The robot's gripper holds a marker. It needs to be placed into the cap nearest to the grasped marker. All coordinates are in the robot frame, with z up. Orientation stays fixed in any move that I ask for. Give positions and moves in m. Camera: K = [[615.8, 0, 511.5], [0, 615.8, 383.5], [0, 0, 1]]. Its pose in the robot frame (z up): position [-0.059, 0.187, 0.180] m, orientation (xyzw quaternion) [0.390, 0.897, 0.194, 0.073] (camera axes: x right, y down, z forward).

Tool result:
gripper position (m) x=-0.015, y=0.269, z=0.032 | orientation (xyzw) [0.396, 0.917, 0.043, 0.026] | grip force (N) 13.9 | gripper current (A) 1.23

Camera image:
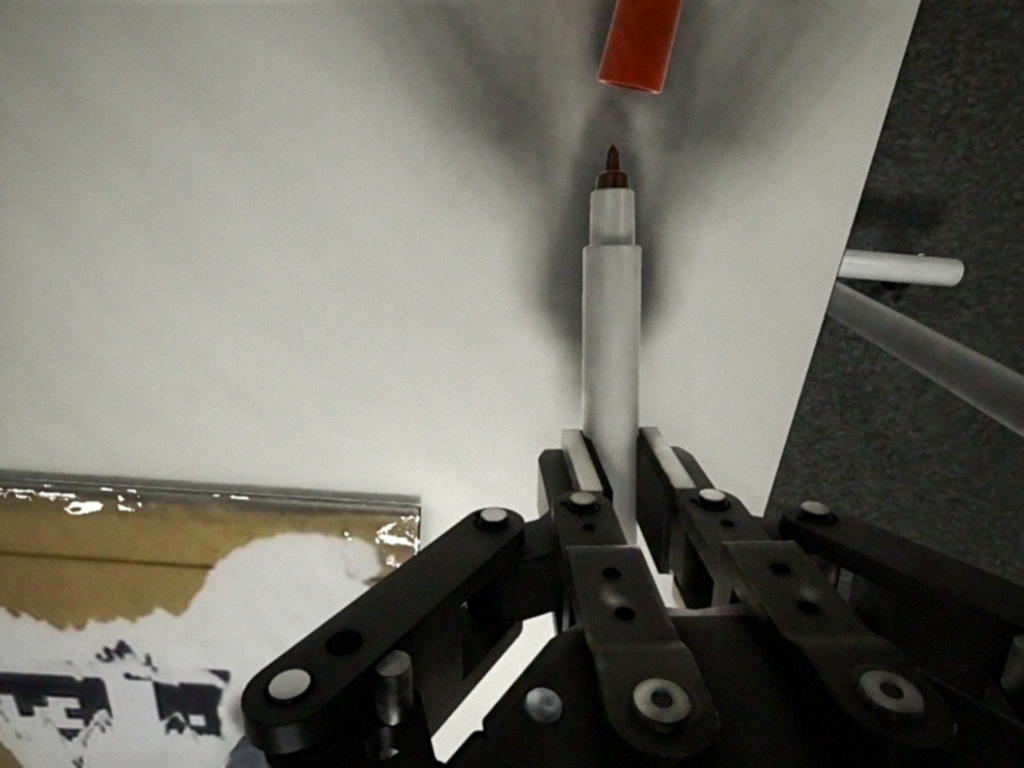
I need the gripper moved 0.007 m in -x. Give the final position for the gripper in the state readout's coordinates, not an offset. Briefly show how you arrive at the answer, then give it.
Now at x=-0.015, y=0.269, z=0.032
Move by x=-0.007, y=0.000, z=0.000
x: -0.015 - 0.007 = -0.022
y: 0.269 + 0.000 = 0.269
z: 0.032 + 0.000 = 0.032
Final answer: x=-0.022, y=0.269, z=0.032

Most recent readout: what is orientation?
[0.396, 0.917, 0.043, 0.026]
